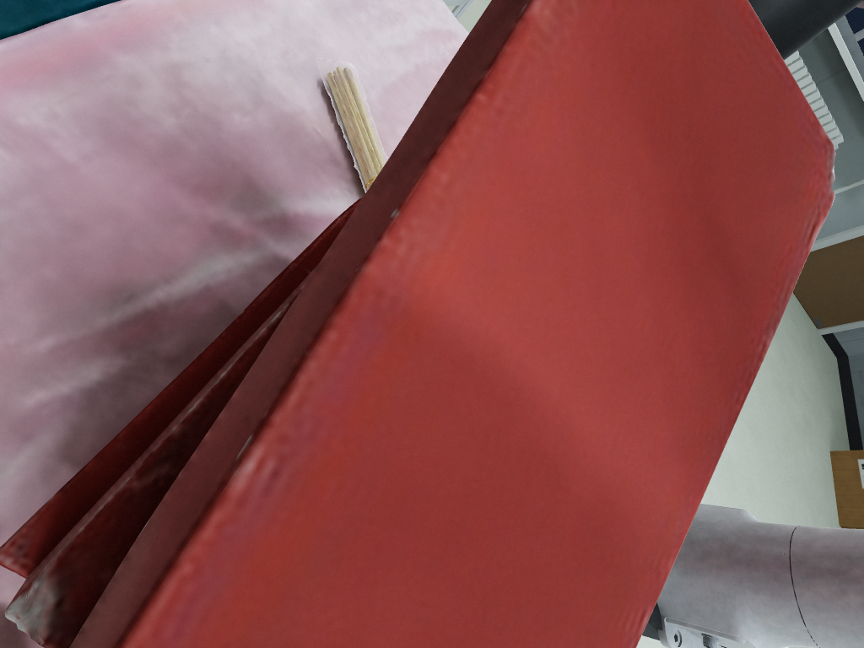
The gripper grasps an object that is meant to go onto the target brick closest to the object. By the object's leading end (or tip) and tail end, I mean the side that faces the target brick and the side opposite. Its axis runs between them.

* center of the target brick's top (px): (390, 389)
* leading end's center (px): (461, 368)
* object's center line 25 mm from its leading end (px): (502, 383)
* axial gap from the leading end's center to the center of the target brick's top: 50.2 mm
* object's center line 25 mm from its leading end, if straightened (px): (515, 353)
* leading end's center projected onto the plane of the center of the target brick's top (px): (387, 390)
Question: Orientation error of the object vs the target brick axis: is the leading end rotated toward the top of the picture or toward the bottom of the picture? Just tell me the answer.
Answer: up
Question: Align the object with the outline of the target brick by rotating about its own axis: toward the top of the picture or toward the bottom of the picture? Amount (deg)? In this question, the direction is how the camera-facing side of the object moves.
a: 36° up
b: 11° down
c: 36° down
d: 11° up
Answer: d
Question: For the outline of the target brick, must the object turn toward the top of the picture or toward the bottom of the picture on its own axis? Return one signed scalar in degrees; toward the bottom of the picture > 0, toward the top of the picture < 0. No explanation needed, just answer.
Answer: -11
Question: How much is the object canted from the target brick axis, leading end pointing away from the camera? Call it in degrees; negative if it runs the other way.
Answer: 16
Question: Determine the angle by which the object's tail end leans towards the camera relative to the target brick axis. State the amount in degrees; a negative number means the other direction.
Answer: 16
